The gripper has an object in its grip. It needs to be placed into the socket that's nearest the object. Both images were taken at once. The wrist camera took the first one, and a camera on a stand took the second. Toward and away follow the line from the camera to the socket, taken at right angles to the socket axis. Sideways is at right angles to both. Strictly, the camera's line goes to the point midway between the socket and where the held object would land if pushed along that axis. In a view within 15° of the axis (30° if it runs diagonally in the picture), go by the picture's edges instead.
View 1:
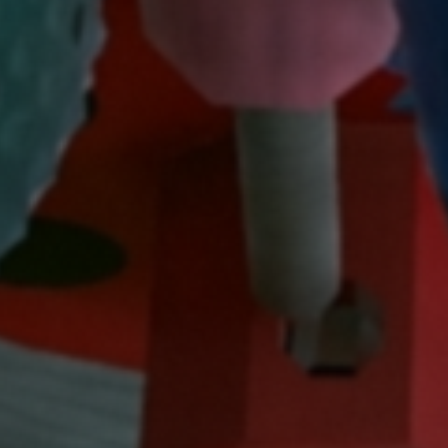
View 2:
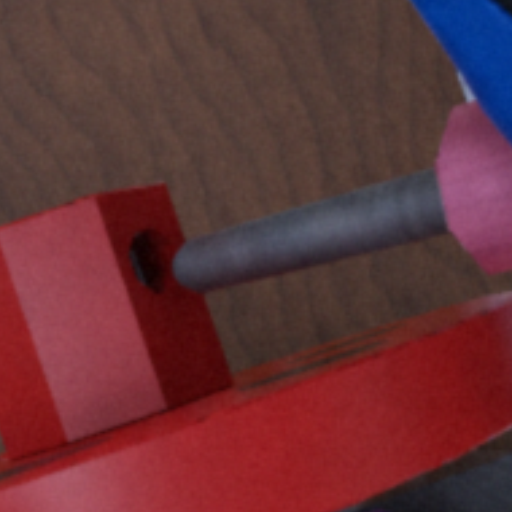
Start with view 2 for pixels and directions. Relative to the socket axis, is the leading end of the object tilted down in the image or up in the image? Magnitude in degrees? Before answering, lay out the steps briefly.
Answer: Leading end at (183, 269)
30 mm back along its center line: (478, 190)
If it were straight, that would be at (462, 151)
The difference has a component of 42.0 px down in the image
At about 13.94 px/mm, that's 42.0 / 13.94 = 3.0 mm
Its rear end leans asin(3.0 / 30) = 6° that way, so its leading end points up in the image
=> Up, 6°

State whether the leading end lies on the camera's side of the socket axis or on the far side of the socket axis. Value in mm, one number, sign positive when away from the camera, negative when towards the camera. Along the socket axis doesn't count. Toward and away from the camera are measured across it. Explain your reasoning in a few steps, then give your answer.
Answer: View 2: leading end at (183, 269), socket at (155, 260)
View 1: leading end at (296, 294), socket at (332, 326)
Let g be the gap along the axis, d the offset away from view 2's camera, and s the offset downward in view 2
s ≈ 1.7 mm
In view 2 it looks 2.0 mm out along the axis: 0.71 g + 0.7 d - 0.01 s = 2.0
In view 1 it looks -2.0 mm across the axis (right is positive): -1.0 d - 0.05 s = -2.0
Solving: g = 1.0 mm, d = 1.9 mm
=> 1.9

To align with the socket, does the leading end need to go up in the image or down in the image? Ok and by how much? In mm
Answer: Up, 1.7 mm

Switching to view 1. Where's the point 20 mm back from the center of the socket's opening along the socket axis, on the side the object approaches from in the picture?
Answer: (330, 185)

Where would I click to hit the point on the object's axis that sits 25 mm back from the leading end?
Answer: (281, 62)

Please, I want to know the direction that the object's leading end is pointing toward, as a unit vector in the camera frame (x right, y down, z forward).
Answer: [-0.01, 0.59, 0.81]

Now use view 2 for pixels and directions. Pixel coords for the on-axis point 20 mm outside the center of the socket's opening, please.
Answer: (324, 186)

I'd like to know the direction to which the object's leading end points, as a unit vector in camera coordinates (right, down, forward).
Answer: [-0.69, 0.11, 0.72]

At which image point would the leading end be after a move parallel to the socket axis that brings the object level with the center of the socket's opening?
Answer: (176, 272)

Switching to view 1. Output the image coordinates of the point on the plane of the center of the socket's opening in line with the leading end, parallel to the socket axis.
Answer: (296, 300)

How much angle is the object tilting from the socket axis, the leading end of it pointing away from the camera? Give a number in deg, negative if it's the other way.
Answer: -6

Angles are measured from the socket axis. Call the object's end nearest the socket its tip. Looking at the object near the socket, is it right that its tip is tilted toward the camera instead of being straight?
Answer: Yes

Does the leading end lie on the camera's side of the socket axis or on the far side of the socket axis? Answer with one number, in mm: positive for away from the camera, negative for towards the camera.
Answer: 1.6

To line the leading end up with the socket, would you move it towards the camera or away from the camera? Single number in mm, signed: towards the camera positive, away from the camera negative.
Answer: 1.6
